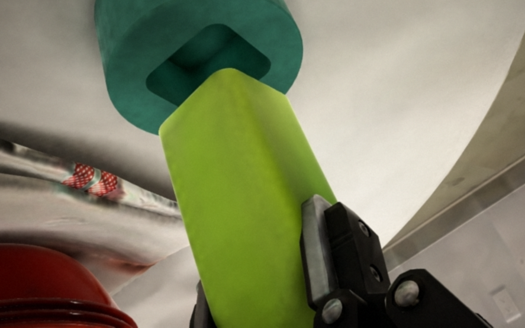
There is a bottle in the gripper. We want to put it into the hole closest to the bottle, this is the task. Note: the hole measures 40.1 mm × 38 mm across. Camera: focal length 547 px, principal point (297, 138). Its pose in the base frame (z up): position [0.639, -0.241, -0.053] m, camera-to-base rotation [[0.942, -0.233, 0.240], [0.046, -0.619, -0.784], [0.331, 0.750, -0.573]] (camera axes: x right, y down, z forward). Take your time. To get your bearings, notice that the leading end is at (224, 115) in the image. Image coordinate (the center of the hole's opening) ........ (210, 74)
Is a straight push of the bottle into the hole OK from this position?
Not yet. Twist the bottle 7° clockwise, as seen from its tail end. Move the bottle 1.5 mm to the far side. Then slide it straight in.
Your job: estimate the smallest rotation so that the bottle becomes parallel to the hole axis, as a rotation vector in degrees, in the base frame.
[0, -1, 0]
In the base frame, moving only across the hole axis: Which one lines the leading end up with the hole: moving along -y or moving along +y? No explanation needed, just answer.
-y
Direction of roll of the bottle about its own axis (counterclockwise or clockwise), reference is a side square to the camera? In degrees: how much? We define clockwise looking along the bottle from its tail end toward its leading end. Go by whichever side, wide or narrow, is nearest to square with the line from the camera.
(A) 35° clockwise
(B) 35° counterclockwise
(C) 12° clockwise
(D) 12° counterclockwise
B
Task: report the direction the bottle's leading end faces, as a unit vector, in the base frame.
[-0.01, 0.00, -1.00]
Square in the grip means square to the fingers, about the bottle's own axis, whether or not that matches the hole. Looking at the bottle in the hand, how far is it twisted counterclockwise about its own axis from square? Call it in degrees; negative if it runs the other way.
+3
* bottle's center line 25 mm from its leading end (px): (244, 169)
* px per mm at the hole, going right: 2.6
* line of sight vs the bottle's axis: 50°
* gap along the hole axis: 23.2 mm
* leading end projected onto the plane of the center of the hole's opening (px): (209, 71)
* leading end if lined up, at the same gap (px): (225, 118)
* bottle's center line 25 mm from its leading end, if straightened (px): (243, 169)
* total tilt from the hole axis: 1°
